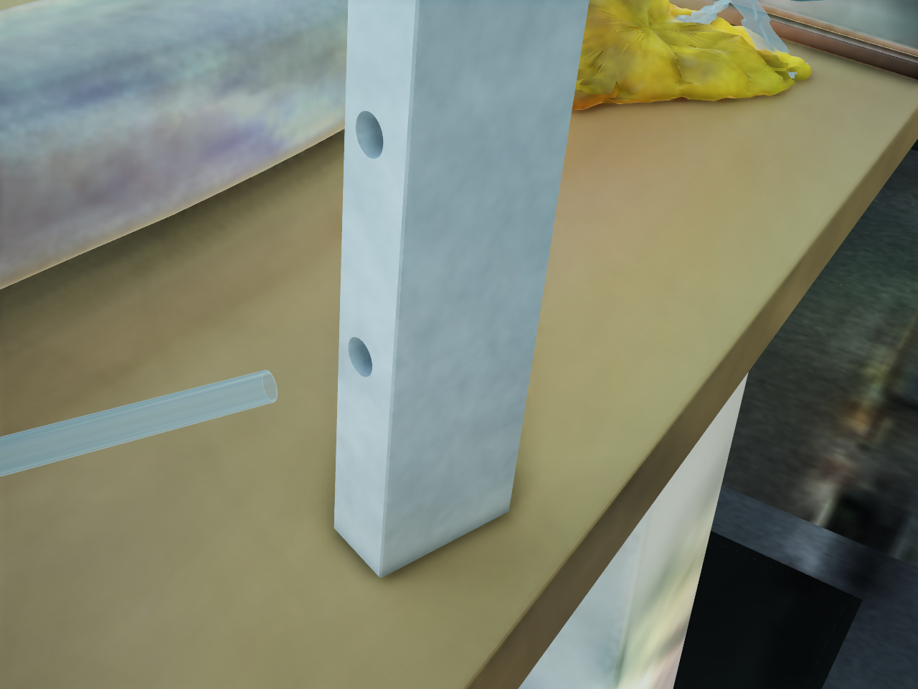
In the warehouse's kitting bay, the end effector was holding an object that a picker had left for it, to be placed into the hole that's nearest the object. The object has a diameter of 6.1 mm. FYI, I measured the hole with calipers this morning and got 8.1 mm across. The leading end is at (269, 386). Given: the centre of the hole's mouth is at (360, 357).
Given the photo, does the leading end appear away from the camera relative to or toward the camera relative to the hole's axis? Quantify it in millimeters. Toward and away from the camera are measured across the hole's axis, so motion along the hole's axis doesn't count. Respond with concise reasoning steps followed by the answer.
Leading end at (269, 386), hole at (360, 357)
Gap along the axis ≈ 18.8 mm
Pushed straight in, it lands at (354, 354)
Its miss has a component of 4.5 px away from the camera
Scale that way ≈ 2.45 px/mm
Offset = 4.5 / 2.45 = 1.8 mm
=> Away, 1.8 mm
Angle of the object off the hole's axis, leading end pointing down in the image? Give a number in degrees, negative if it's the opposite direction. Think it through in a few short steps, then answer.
Leading end at (269, 386)
30 mm back along its center line: (109, 428)
If it were straight, that would be at (114, 444)
The difference has a component of 17.0 px up in the image
At about 5.94 px/mm, that's 17.0 / 5.94 = 2.9 mm
Its tail end leans asin(2.9 / 30) = 6° that way, so its leading end points down in the image
=> 6
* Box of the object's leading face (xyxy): [261, 369, 277, 402]
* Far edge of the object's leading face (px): (263, 388)
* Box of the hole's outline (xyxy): [348, 337, 372, 376]
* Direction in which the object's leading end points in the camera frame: [0.80, -0.21, 0.56]
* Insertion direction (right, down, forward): [0.78, -0.31, 0.55]
